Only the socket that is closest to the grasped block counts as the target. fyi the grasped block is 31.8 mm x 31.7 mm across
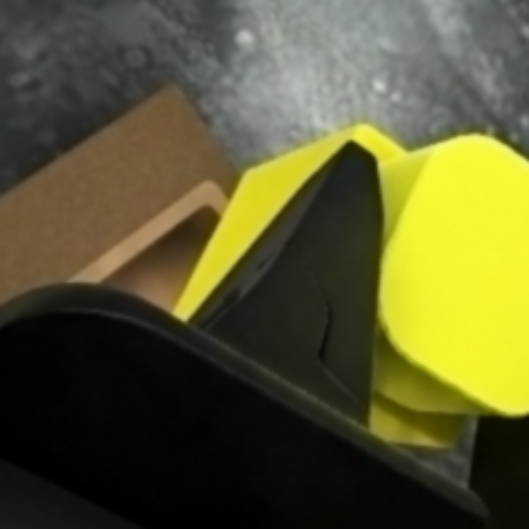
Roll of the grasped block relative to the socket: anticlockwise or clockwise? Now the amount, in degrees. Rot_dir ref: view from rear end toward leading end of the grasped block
Anticlockwise, 25°
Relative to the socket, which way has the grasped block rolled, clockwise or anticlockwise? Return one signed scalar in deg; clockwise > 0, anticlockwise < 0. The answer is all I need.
-25
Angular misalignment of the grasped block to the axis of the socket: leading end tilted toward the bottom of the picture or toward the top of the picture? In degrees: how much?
Up, 3°
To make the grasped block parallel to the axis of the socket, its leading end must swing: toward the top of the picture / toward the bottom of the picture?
Down
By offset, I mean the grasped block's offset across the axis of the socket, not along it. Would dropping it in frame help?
Yes
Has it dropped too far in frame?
No
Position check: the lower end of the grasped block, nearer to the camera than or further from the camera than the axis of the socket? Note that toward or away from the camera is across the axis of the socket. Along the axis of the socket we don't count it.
Further
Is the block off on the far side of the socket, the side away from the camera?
Yes
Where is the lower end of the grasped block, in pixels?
(286, 302)
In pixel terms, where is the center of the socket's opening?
(194, 334)
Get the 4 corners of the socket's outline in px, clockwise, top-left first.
(54, 315), (208, 200), (318, 352), (179, 475)
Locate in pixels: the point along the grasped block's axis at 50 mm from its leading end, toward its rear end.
(462, 279)
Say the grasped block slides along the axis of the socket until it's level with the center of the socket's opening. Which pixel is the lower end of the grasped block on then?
(211, 323)
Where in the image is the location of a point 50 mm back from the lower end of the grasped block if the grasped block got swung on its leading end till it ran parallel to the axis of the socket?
(460, 253)
